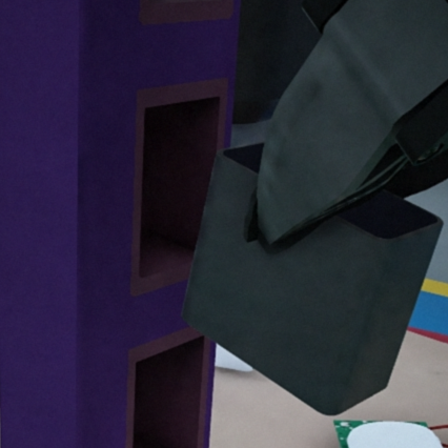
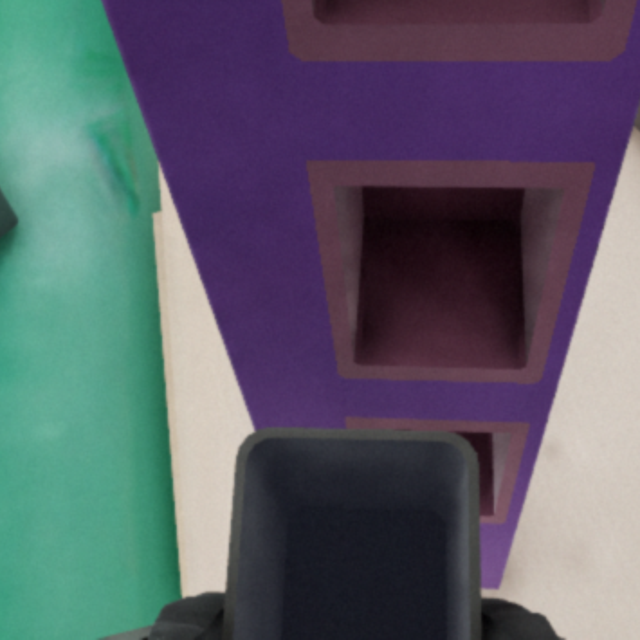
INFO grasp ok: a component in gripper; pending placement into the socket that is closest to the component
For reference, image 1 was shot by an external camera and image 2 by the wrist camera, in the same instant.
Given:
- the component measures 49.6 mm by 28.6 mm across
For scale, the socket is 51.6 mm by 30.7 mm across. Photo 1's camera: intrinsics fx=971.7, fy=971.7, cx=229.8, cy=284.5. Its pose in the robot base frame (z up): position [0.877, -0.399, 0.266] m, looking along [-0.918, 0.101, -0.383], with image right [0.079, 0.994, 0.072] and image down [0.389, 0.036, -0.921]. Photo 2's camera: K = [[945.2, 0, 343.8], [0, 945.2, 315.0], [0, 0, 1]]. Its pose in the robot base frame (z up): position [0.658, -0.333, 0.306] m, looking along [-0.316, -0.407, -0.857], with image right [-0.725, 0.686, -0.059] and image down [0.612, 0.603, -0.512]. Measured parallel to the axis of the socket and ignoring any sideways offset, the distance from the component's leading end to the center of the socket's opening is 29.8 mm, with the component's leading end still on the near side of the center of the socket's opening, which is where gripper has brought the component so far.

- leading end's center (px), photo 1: (227, 227)
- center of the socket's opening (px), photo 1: (179, 187)
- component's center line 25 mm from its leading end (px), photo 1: (296, 268)
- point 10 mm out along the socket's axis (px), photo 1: (203, 195)
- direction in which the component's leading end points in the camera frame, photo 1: [-0.72, -0.45, 0.52]
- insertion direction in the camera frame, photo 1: [-0.73, -0.31, 0.60]
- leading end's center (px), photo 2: (363, 471)
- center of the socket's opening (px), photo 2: (442, 290)
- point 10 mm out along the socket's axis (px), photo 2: (442, 346)
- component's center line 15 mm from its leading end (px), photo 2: (360, 580)
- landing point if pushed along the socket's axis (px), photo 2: (373, 295)
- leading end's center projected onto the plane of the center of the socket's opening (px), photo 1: (152, 199)
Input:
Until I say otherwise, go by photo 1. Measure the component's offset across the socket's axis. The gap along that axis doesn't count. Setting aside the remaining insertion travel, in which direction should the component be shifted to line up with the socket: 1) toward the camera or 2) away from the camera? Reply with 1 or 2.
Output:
2
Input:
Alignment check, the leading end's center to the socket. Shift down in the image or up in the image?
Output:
up
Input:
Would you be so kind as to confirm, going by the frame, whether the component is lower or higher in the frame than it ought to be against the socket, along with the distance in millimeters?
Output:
Lower, 6.1 mm
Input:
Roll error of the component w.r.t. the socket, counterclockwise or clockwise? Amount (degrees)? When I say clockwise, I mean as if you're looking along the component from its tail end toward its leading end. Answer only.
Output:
1 deg clockwise
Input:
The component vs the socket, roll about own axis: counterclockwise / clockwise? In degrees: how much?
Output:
1 deg clockwise
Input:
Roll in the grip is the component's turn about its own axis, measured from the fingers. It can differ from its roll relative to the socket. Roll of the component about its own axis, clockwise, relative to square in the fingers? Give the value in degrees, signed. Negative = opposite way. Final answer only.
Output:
-1
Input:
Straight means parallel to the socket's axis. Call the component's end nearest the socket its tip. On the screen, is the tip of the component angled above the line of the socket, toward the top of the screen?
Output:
Yes
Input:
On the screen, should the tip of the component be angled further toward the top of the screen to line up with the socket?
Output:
No
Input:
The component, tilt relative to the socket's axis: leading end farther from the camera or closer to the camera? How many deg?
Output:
5 deg closer
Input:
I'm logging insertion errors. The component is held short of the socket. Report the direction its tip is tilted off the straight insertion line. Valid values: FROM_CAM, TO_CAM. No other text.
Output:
TO_CAM
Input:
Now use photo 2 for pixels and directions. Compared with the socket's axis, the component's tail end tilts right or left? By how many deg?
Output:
1 deg right
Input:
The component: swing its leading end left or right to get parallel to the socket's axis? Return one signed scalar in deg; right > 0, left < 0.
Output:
1
